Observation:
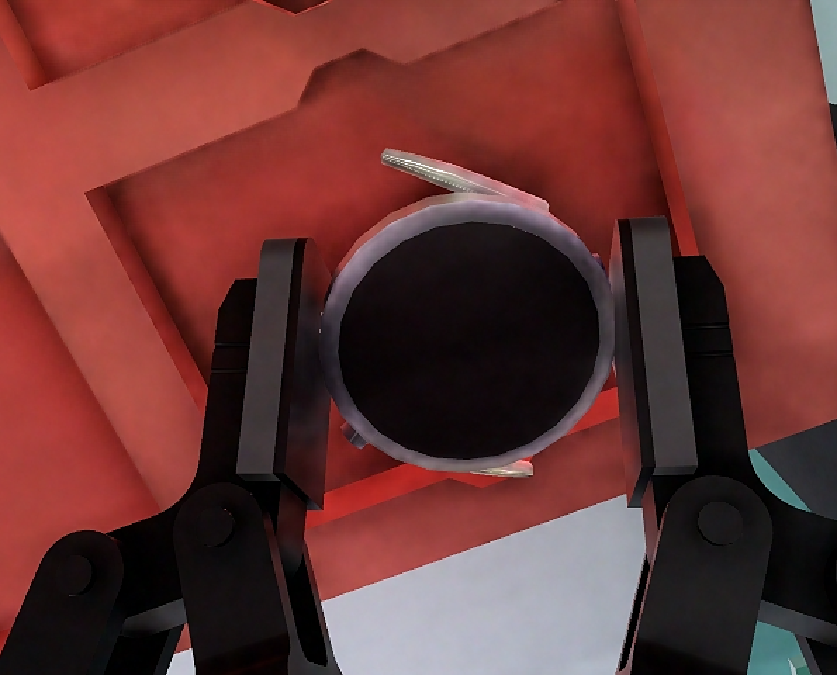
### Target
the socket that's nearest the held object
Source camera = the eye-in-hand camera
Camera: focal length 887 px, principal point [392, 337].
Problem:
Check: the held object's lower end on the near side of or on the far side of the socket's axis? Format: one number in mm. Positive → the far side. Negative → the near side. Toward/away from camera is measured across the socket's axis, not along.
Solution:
3.8

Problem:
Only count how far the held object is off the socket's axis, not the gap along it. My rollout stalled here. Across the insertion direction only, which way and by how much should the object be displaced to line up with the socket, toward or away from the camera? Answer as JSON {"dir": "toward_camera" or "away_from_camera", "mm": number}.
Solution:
{"dir": "toward_camera", "mm": 3.8}

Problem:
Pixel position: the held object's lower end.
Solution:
[461, 320]

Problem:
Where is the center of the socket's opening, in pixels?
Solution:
[428, 290]

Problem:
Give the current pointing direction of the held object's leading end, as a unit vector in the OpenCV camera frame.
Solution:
[-0.05, -0.42, 0.91]

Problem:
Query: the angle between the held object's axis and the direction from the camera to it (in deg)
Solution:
25

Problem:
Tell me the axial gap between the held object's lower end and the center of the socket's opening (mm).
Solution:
8.3

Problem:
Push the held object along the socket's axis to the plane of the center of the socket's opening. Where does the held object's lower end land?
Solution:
[454, 303]
